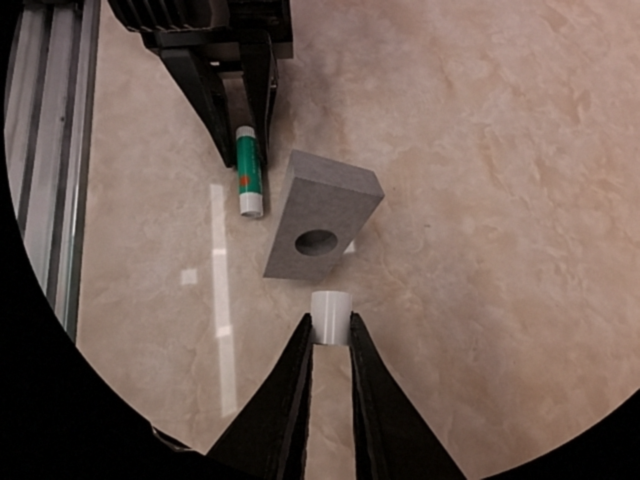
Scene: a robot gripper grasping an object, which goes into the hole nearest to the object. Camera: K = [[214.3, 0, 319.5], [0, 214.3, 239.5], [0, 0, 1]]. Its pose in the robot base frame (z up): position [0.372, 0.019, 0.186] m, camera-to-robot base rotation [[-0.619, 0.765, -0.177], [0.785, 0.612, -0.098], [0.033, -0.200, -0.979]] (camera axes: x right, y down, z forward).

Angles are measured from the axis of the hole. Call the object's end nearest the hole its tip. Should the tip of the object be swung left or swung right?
It should be swung left.

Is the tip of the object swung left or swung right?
It's swung right.

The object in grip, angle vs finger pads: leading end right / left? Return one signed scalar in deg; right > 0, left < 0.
+2

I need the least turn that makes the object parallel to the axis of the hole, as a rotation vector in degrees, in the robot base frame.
[7, -13, 9]

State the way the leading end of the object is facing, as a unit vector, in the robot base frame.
[-0.80, -0.56, -0.21]

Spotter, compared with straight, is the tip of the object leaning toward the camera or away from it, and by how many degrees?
Toward the camera, 14°

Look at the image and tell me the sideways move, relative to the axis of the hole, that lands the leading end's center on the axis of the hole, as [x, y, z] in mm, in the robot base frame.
[2.9, -2.6, -0.4]
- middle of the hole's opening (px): (316, 243)
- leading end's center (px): (331, 294)
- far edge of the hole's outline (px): (318, 255)
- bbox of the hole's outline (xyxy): [294, 229, 337, 256]
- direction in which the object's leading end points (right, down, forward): [0.05, -0.91, 0.40]
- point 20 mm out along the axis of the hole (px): (320, 273)
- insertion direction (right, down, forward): [-0.12, -0.78, 0.62]
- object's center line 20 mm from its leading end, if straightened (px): (339, 338)
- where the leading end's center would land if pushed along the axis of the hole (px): (323, 242)
